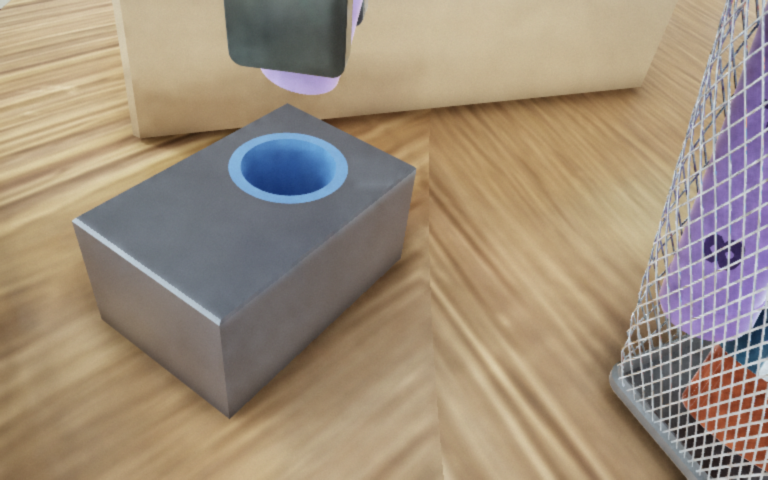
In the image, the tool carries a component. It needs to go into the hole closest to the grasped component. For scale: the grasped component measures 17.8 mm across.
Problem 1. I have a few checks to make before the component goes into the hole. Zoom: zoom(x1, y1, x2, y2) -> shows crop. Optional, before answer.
zoom(180, 40, 400, 260)
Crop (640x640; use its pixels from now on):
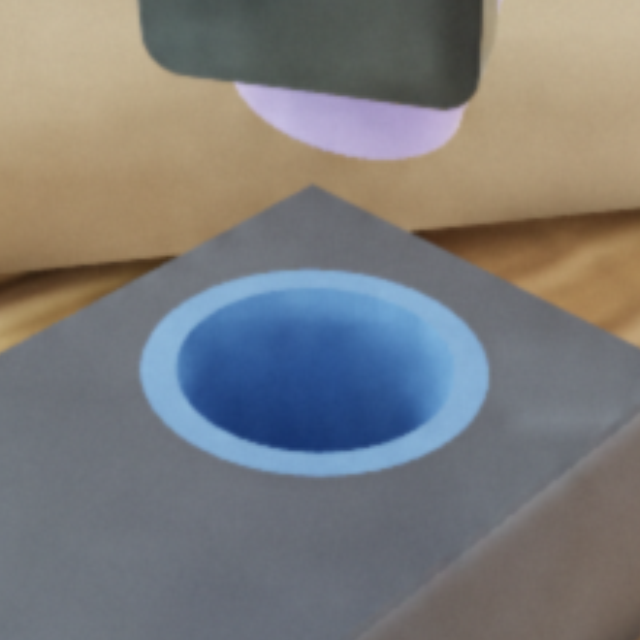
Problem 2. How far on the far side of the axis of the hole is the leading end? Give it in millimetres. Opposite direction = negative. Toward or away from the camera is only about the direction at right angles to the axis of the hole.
-0.4
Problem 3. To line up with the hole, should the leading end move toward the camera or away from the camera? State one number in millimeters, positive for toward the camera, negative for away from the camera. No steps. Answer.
-0.4
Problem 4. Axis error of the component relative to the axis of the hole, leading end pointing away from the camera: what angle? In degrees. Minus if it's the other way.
3
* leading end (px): (346, 93)
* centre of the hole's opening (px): (317, 365)
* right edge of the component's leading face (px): (460, 117)
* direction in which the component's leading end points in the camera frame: [-0.29, 0.68, 0.68]
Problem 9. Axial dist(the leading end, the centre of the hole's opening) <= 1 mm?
no
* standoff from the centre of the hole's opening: 24.4 mm
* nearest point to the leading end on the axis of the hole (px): (318, 89)
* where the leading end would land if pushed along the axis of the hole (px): (341, 369)
